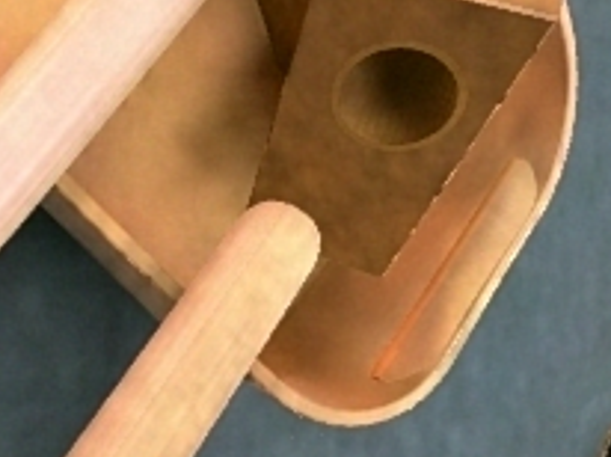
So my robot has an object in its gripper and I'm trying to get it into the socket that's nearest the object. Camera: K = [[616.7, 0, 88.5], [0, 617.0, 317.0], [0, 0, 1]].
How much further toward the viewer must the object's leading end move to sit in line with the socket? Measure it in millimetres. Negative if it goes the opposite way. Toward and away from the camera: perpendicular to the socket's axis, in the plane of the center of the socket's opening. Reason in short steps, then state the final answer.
Leading end at (286, 226), socket at (395, 99)
Gap along the axis ≈ 13.0 mm
Pushed straight in, it lands at (308, 179)
Its miss has a component of 101.7 px away from the viewer
Scale that way ≈ 4.76 px/mm
Offset = 101.7 / 4.76 = 21.4 mm
Answer: 21.4
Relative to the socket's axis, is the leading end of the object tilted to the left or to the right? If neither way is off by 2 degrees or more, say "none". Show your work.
Leading end at (286, 226)
30 mm back along its center line: (204, 346)
If it were straight, that would be at (225, 357)
The difference has a component of 23.3 px to the left
At about 6.36 px/mm, that's 23.3 / 6.36 = 3.7 mm
Its back end leans asin(3.7 / 30) = 7° that way, so its leading end points to the right
Answer: right
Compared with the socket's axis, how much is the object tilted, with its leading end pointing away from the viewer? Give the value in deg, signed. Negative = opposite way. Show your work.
Leading end at (286, 226)
30 mm back along its center line: (204, 346)
If it were straight, that would be at (225, 357)
The difference has a component of 0.7 px toward the viewer
At about 3.1 px/mm, that's 0.7 / 3.1 = 0.2 mm
Its back end leans asin(0.2 / 30) = 0° that way
Answer: 0
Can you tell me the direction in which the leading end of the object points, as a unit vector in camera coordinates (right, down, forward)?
[0.57, -0.70, 0.42]
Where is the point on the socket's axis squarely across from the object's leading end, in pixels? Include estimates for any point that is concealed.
(373, 152)
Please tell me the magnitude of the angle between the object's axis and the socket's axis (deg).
7
